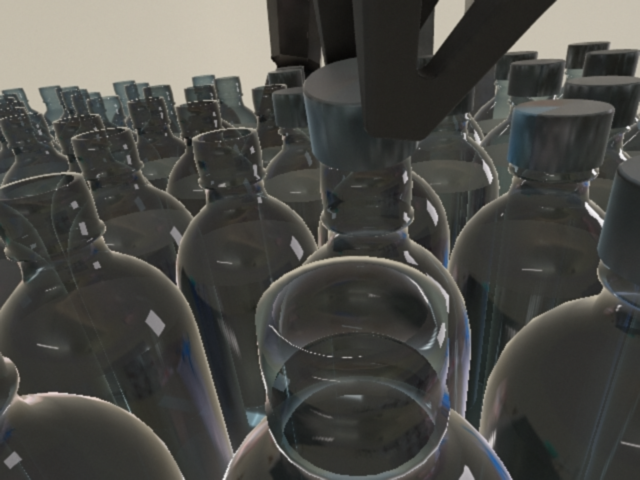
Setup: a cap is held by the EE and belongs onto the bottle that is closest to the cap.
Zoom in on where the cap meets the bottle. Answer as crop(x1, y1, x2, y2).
crop(270, 70, 430, 230)
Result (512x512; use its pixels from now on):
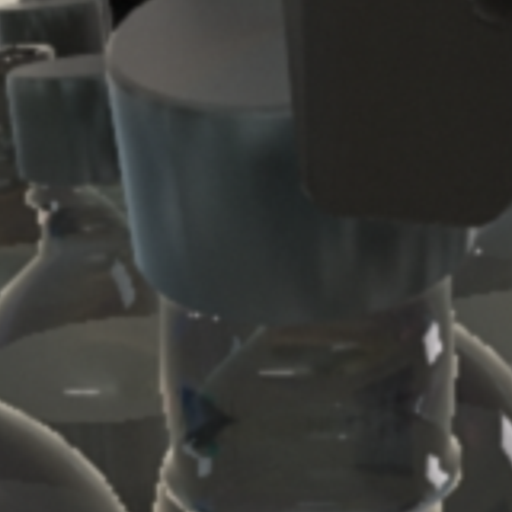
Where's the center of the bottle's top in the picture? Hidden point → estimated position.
(302, 282)
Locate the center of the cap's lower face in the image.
(302, 229)
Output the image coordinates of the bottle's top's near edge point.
(304, 328)
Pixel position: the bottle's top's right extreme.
(451, 272)
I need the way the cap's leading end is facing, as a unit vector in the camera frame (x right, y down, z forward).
[0.13, 0.73, 0.67]
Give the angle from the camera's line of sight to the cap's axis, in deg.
60.3
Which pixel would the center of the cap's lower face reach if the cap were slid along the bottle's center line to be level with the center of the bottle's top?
(304, 283)
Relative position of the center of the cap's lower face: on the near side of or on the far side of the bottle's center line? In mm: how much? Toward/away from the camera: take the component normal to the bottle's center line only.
0.5 mm to the near side
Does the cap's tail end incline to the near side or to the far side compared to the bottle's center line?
near side
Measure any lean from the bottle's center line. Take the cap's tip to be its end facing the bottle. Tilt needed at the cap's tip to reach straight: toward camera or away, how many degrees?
Toward, 15.7°
